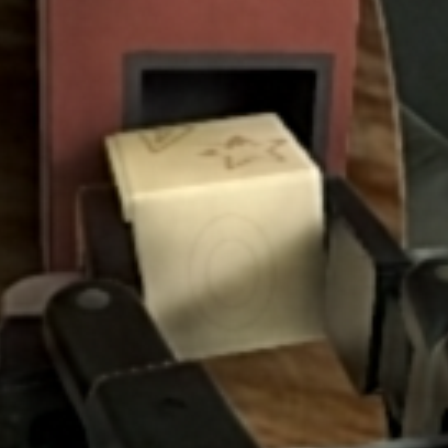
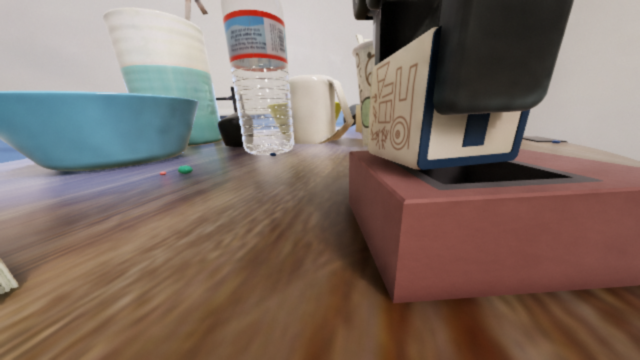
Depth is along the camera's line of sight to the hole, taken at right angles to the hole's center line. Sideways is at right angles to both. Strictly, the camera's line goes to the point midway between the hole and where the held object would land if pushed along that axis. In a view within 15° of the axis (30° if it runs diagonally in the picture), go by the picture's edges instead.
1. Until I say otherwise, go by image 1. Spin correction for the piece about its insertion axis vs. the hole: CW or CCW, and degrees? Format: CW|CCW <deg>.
CW 8
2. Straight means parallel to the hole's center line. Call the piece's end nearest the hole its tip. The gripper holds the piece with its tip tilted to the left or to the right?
The tip is tilted to the right.
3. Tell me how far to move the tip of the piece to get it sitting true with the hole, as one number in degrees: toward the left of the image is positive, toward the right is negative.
2°
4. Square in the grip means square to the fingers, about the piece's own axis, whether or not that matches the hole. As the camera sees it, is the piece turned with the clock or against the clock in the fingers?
against
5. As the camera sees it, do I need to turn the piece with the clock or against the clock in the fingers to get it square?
with
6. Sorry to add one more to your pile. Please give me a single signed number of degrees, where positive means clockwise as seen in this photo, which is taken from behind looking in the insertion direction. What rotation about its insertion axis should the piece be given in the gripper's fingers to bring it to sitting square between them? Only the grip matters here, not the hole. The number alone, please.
7
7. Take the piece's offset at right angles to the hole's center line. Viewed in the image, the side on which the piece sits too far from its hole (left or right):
Left
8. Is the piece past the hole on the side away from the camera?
Yes
